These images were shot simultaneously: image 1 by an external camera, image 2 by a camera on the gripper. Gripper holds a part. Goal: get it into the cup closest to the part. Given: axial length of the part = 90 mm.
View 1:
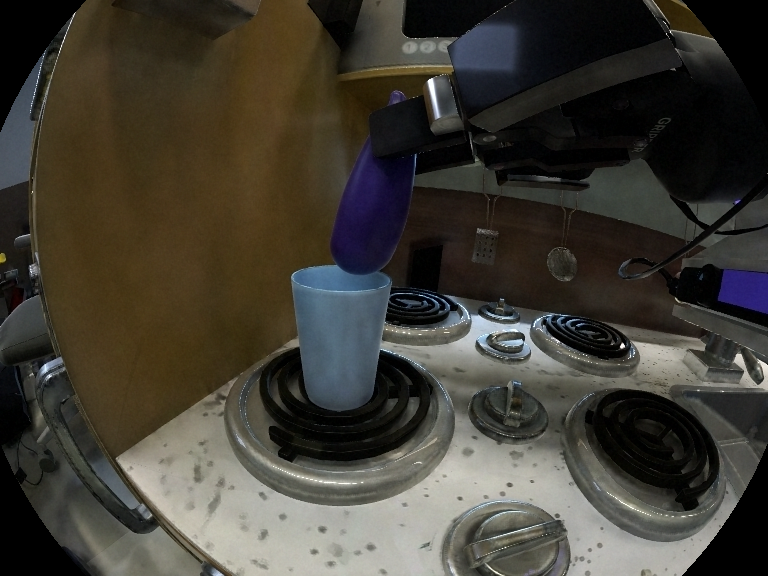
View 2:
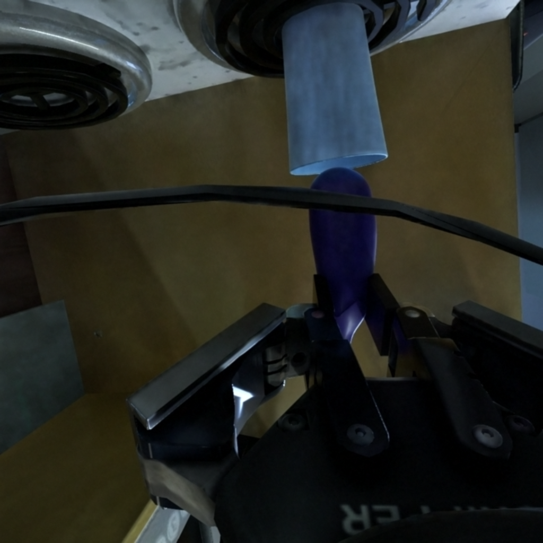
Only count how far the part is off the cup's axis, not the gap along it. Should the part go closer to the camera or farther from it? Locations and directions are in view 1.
Farther

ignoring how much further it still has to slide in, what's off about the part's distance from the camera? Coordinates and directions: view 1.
it's too close

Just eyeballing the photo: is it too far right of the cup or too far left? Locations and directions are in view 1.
It's too far right.

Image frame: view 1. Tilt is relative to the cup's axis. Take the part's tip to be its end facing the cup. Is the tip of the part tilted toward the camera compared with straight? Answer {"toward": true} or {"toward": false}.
{"toward": false}

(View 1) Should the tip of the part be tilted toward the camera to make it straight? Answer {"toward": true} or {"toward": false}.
{"toward": true}

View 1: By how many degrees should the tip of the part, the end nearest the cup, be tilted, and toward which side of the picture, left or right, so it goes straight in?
11° to the right
